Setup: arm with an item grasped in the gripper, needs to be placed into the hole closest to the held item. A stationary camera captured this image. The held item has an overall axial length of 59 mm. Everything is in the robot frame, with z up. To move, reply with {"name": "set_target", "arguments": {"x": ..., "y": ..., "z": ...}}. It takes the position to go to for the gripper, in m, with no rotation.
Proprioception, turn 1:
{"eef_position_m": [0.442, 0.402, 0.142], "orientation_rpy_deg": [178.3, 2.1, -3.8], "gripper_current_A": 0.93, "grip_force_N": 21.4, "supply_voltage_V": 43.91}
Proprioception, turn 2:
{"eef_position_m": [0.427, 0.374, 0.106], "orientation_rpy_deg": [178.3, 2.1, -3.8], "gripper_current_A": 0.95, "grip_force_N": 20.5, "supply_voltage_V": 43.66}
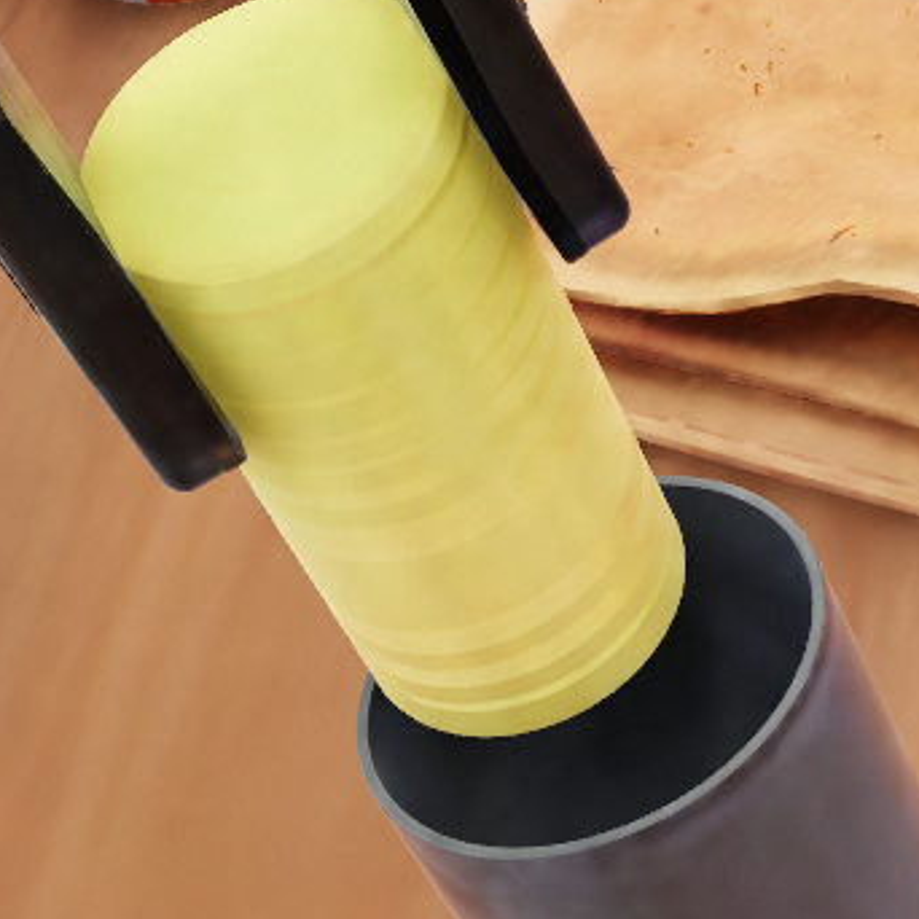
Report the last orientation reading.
[178.3, 2.1, -3.8]
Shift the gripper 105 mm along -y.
{"name": "set_target", "arguments": {"x": 0.427, "y": 0.269, "z": 0.106}}
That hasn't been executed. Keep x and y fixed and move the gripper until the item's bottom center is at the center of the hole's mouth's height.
{"name": "set_target", "arguments": {"x": 0.427, "y": 0.374, "z": 0.101}}
